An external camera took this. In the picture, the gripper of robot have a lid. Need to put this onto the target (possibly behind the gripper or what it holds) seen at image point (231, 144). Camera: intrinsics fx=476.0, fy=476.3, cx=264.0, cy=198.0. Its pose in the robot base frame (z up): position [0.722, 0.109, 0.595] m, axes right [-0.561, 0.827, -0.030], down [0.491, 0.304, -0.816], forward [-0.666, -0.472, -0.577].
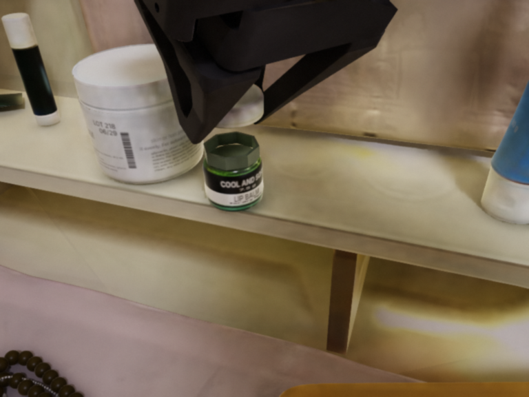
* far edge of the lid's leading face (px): (227, 95)
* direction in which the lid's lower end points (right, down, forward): [-0.02, 0.79, 0.61]
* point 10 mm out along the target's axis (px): (229, 125)
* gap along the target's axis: 18 mm
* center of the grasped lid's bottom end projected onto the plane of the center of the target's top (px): (231, 144)
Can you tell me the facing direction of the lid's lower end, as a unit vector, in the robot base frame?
[-0.01, -0.06, -1.00]
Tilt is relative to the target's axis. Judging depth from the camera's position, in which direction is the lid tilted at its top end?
Toward the camera's position
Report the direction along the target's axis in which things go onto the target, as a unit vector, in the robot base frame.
[0.00, 0.00, -1.00]
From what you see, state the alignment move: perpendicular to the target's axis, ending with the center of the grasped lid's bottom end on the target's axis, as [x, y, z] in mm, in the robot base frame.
[-0.3, -0.3, 0.0]
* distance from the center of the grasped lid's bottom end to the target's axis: 0 mm
